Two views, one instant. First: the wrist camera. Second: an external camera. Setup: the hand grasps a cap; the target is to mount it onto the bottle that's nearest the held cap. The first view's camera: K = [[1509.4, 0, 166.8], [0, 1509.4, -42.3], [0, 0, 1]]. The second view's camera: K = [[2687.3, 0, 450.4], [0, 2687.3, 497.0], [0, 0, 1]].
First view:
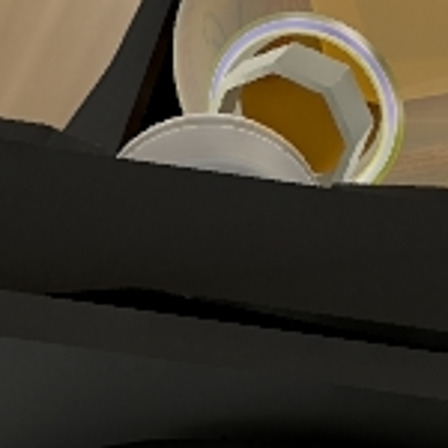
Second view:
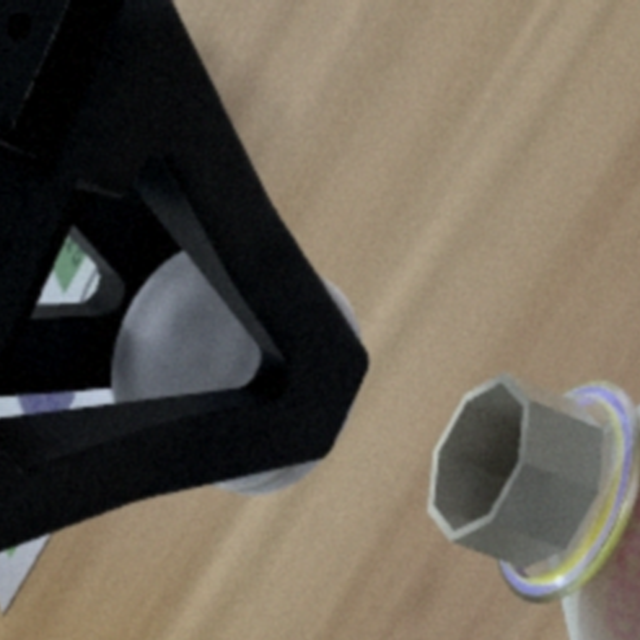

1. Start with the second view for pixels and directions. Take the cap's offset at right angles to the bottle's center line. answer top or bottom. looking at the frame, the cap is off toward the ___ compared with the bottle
bottom
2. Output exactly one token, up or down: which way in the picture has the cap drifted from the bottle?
down
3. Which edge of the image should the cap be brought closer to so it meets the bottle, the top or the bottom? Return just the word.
top
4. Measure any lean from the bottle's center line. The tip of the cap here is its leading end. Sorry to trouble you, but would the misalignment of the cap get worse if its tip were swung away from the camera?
Yes
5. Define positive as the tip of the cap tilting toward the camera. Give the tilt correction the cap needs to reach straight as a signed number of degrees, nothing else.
18.1
